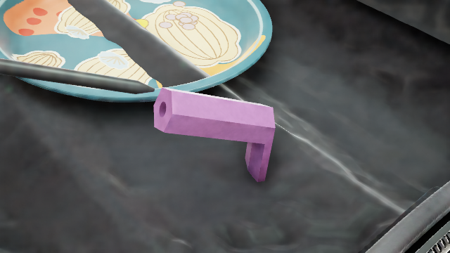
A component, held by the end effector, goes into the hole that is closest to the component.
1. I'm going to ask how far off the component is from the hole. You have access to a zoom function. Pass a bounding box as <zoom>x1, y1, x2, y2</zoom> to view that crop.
<zoom>80, 20, 190, 130</zoom>
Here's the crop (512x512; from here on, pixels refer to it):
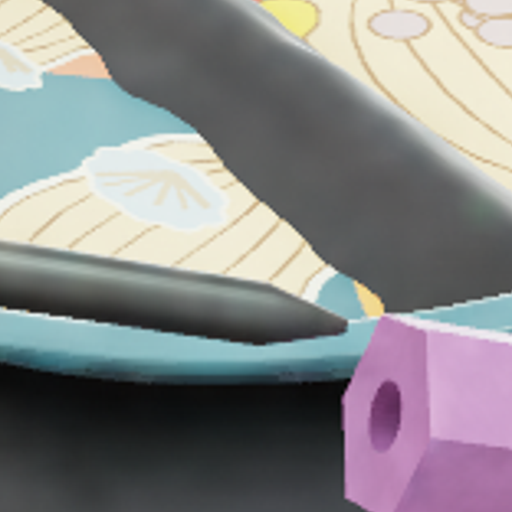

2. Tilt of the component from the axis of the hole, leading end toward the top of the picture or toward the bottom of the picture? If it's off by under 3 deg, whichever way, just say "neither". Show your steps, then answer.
Leading end at (344, 326)
20 mm back along its center line: (101, 289)
If it were straight, that would be at (107, 287)
The difference has a component of 2.1 px toward the bottom of the picture
At about 12.77 px/mm, that's 2.1 / 12.77 = 0.2 mm
Its tail end leans asin(0.2 / 20) = 1° that way, so its leading end points toward the top of the picture
Final answer: neither

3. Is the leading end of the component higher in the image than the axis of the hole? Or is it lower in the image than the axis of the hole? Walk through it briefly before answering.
Leading end at (344, 326), hole at (385, 416)
Gap along the axis ≈ 3.3 mm
Pushed straight in, it lands at (381, 332)
Its miss has a component of 82.6 px toward the top of the picture
Scale that way ≈ 12.02 px/mm
Offset = 82.6 / 12.02 = 6.9 mm
Final answer: higher

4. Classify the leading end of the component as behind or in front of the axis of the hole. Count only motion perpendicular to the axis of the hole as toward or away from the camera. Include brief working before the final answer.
Leading end at (344, 326), hole at (385, 416)
Gap along the axis ≈ 3.3 mm
Pushed straight in, it lands at (381, 332)
Its miss has a component of 16.2 px away from the viewer
Scale that way ≈ 5.0 px/mm
Offset = 16.2 / 5.0 = 3.2 mm
Final answer: behind

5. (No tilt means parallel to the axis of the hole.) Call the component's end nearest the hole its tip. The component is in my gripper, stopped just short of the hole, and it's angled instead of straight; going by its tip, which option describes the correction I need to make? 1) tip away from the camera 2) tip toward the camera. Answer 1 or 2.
1

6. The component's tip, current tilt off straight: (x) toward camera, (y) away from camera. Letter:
x

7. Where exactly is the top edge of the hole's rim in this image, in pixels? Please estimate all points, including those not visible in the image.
(390, 379)

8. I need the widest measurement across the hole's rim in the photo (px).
75 px

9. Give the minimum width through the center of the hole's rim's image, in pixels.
31 px

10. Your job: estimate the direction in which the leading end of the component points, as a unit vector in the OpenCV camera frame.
[0.88, 0.11, 0.46]

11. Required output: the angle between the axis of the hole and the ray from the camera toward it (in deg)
66 deg
